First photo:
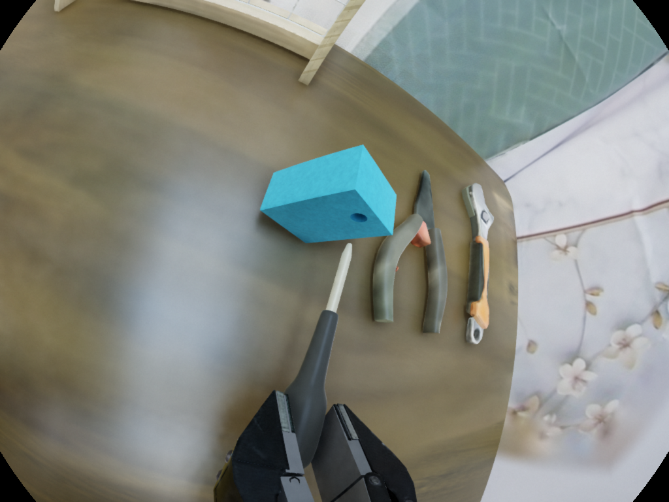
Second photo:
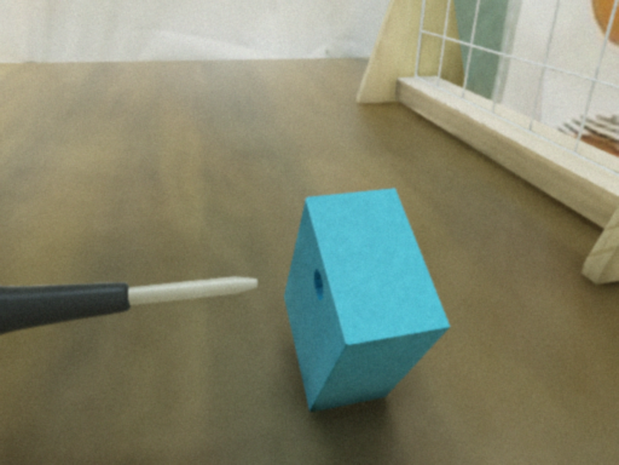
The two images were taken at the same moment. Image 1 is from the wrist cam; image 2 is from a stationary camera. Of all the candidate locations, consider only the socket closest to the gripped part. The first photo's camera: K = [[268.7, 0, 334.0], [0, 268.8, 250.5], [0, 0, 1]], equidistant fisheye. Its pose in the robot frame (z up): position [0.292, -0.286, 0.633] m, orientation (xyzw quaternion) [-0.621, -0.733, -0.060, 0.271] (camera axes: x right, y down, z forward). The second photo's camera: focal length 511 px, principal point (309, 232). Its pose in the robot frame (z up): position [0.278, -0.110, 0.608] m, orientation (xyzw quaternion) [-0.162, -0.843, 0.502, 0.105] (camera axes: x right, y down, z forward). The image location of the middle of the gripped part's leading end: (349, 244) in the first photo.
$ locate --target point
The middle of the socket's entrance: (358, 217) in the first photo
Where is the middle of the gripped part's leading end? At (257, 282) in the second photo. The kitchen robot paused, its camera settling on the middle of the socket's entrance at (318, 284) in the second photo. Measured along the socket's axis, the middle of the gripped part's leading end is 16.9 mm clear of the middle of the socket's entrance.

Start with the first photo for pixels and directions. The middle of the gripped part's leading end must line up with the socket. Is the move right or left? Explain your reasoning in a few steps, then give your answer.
Leading end at (349, 244), socket at (358, 217)
Gap along the axis ≈ 16.9 mm
Pushed straight in, it lands at (355, 214)
Its miss has a component of 4.0 px left
Scale that way ≈ 1.93 px/mm
Offset = 4.0 / 1.93 = 2.1 mm
=> Right
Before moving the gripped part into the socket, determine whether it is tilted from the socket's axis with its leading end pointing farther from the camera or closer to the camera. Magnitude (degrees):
Farther, 1°
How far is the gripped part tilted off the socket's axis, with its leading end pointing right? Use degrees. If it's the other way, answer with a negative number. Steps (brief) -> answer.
Leading end at (349, 244)
50 mm back along its center line: (320, 345)
If it were straight, that would be at (330, 348)
The difference has a component of 9.7 px left
At about 2.31 px/mm, that's 9.7 / 2.31 = 4.2 mm
Its rear end leans asin(4.2 / 50) = 5° that way, so its leading end points right
=> 5
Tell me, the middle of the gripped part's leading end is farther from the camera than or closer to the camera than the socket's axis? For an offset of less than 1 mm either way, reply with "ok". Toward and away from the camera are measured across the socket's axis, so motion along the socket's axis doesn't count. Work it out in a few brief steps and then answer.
The first photo: leading end at (349, 244), socket at (358, 217)
The second photo: leading end at (257, 282), socket at (318, 284)
Let g be the gap along the axis, d the offset away from the first photo's camera, and s the offset to the right in the first photo
s ≈ -2.1 mm
In the first photo it looks 13.4 mm out along the axis: 0.87 g + 0.49 d = 13.4
In the second photo it looks -3.0 mm across the axis (down is positive): 0.99 d + 0.13 s = -3.0
Solving: g = 17.0 mm, d = -2.8 mm
=> Closer
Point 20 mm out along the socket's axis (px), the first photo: (352, 252)
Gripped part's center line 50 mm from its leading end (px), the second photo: (67, 302)
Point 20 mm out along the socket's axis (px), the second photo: (248, 294)
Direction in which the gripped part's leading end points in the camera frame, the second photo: [0.98, -0.09, 0.16]
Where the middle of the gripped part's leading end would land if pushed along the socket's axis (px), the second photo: (315, 274)
